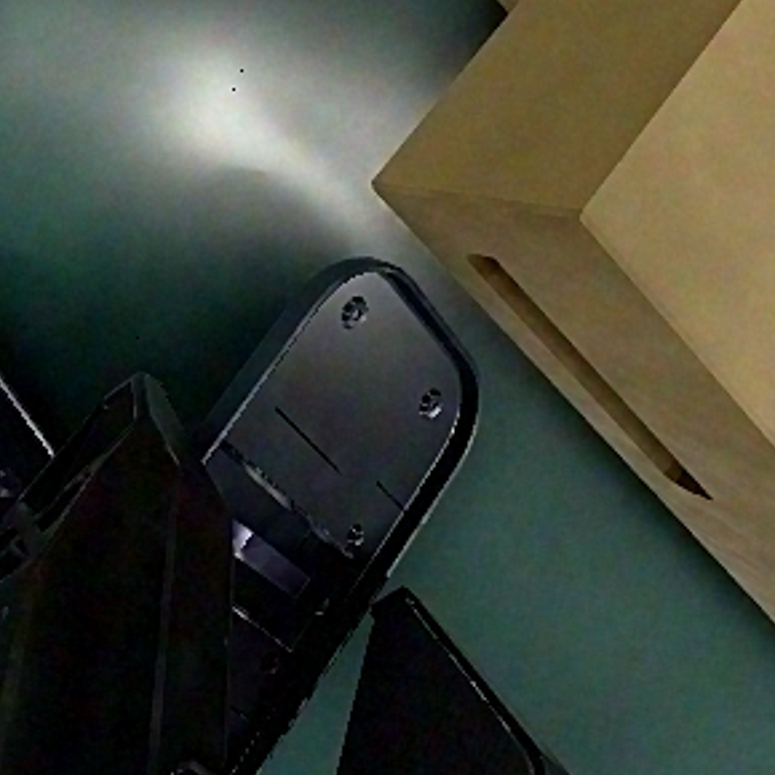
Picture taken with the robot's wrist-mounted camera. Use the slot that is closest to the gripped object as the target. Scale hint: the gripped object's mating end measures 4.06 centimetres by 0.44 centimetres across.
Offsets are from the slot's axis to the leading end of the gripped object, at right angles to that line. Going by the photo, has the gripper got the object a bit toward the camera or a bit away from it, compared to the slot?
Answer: A bit away from the camera, 8.7 mm.

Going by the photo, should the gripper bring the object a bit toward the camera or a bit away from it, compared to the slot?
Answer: A bit toward the camera, 8.7 mm.

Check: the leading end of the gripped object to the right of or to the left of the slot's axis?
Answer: Left

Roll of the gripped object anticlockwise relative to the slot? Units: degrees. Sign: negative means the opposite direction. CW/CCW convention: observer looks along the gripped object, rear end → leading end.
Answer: -20

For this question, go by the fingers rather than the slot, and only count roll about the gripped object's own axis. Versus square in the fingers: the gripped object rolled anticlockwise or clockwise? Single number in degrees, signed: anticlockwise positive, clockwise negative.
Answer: -21

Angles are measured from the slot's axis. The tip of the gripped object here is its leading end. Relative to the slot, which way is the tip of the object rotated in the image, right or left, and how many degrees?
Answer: Left, 3 degrees

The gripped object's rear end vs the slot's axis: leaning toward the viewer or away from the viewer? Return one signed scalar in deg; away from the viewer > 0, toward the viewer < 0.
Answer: 0
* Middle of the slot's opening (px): (590, 379)
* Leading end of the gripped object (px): (431, 314)
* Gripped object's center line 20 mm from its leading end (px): (338, 450)
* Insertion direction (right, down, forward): [0.64, -0.73, 0.25]
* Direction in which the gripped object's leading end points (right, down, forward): [0.59, -0.76, 0.27]
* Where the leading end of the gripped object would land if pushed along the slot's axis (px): (445, 296)
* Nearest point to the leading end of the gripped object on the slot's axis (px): (575, 399)
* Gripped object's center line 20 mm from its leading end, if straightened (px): (330, 444)
